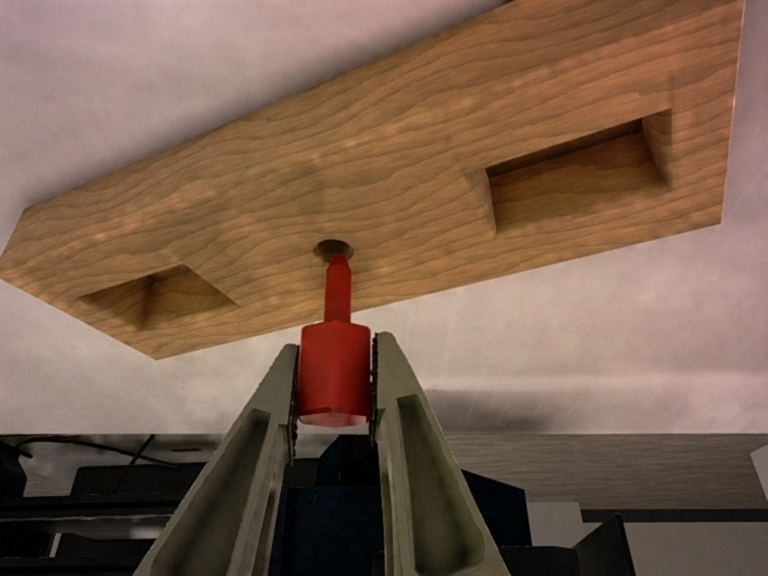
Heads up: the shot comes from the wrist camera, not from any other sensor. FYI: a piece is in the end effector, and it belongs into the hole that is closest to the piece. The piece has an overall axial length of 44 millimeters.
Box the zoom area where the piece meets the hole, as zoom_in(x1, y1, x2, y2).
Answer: zoom_in(280, 210, 430, 360)
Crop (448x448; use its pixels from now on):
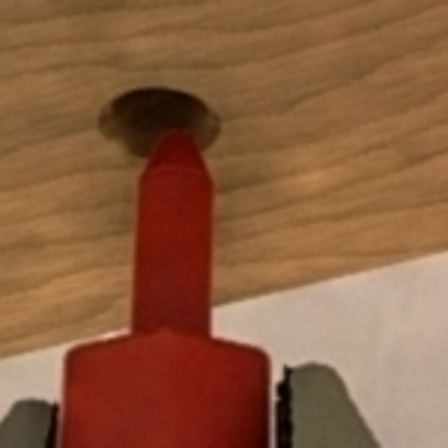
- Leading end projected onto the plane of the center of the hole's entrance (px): (178, 126)
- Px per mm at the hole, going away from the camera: 6.6
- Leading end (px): (177, 136)
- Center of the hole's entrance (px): (159, 125)
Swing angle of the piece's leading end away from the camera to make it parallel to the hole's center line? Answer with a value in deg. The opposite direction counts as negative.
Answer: +7
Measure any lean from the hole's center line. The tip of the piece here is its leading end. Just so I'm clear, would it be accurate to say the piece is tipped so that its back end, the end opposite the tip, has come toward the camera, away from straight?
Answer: No
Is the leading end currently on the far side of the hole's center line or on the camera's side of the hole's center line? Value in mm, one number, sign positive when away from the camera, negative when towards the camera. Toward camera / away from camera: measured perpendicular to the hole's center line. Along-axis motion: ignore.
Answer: 0.0
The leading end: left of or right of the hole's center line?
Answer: Right
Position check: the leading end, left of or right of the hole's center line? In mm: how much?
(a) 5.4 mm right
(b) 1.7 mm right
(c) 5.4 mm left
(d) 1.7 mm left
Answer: b
